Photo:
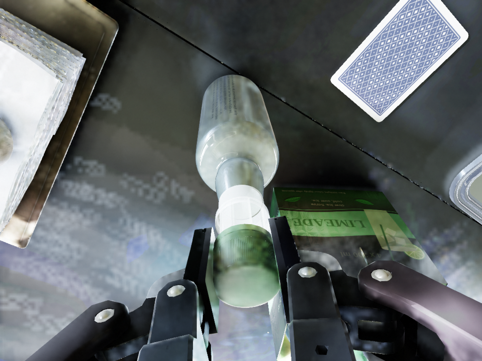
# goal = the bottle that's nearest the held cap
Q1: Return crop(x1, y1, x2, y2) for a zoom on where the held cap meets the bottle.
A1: crop(200, 190, 310, 300)
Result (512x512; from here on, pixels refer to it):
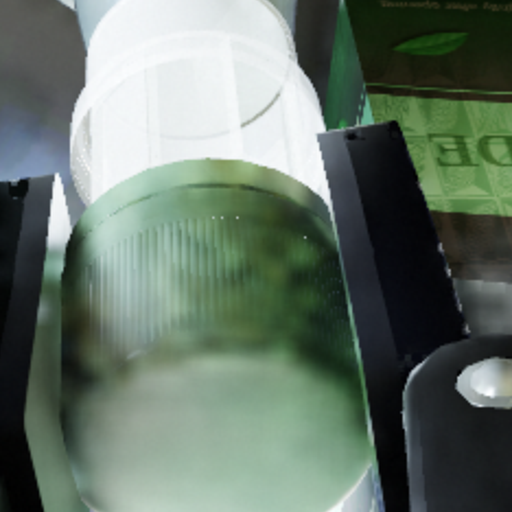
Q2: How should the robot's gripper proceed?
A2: Move the held cap 1.8 mm nearer to the camera. Then guide it straight on.
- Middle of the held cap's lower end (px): [205, 265]
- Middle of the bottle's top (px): [206, 239]
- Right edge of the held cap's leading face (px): [348, 254]
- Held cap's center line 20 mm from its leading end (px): [219, 452]
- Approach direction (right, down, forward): [-0.05, -0.56, 0.83]
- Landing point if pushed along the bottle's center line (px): [205, 253]
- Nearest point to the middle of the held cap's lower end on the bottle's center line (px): [207, 250]
